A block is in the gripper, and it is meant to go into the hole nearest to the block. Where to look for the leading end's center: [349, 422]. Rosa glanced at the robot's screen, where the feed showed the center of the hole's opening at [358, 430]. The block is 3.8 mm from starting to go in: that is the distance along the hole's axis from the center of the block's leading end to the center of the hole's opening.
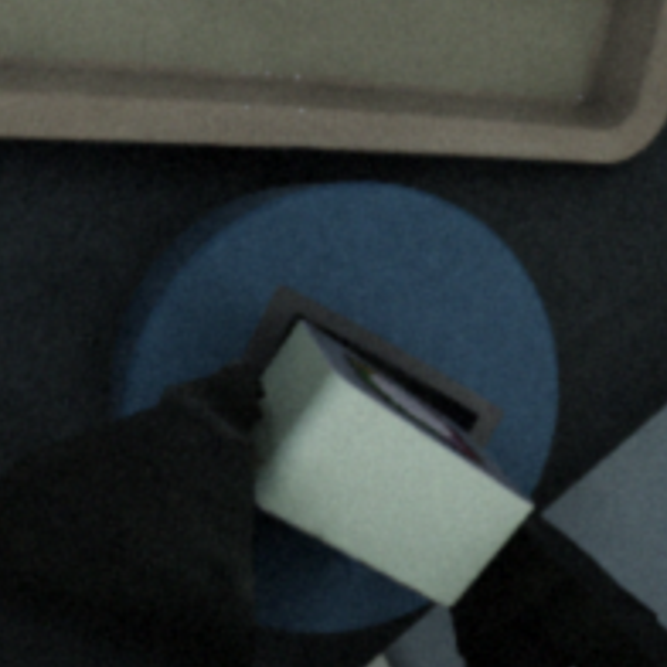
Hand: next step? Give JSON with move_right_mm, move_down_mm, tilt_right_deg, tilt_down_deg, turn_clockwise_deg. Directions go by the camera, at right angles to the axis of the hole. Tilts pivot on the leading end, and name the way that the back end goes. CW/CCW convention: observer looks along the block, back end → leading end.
{"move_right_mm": 3.3, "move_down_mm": 2.8, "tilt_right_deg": 9, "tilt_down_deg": -3, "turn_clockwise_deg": -5}

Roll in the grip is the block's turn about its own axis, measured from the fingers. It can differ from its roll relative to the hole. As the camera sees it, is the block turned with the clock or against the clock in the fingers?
with

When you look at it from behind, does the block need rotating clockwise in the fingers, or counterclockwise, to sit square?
counterclockwise
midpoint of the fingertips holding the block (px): [357, 448]
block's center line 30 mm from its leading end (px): [389, 490]
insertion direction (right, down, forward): [-0.30, -0.33, 0.89]
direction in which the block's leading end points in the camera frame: [-0.15, -0.40, 0.90]
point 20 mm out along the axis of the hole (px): [401, 463]
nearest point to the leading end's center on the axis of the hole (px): [366, 435]
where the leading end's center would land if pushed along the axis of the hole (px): [342, 416]
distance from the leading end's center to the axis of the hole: 4.3 mm
